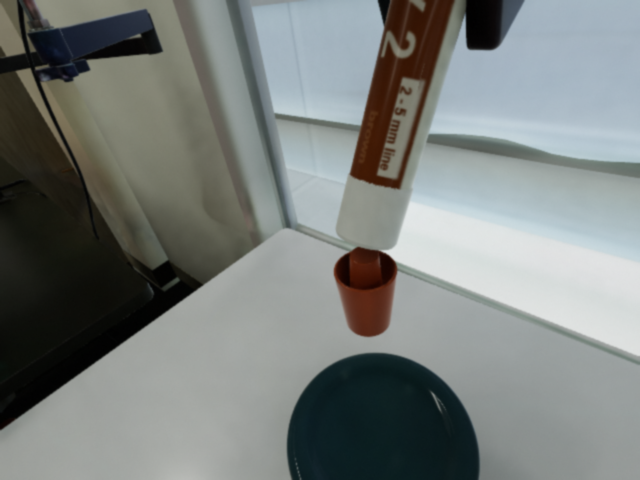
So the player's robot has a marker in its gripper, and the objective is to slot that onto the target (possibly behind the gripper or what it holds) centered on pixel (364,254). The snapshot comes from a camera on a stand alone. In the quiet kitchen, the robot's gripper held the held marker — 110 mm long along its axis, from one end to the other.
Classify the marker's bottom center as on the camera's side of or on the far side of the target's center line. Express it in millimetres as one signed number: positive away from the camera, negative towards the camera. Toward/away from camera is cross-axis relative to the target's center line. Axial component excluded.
+1
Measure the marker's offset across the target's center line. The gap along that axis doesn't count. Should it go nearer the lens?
Yes
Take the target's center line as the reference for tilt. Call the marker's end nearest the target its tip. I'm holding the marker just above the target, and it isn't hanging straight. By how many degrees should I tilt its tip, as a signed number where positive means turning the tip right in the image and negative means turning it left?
17°
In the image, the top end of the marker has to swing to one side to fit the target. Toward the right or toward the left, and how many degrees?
Toward the left, 17°
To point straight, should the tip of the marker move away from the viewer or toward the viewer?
away
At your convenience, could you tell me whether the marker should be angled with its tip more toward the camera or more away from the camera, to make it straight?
Away
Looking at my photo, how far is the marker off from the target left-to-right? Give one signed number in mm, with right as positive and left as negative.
+1 mm
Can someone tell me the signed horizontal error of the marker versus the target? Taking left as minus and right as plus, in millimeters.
+1 mm
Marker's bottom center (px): [365, 238]
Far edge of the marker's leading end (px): [361, 228]
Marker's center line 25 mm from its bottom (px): [388, 149]
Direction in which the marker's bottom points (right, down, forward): [-0.20, 0.92, 0.34]
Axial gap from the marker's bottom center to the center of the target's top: 5 mm
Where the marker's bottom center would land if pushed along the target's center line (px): [366, 251]
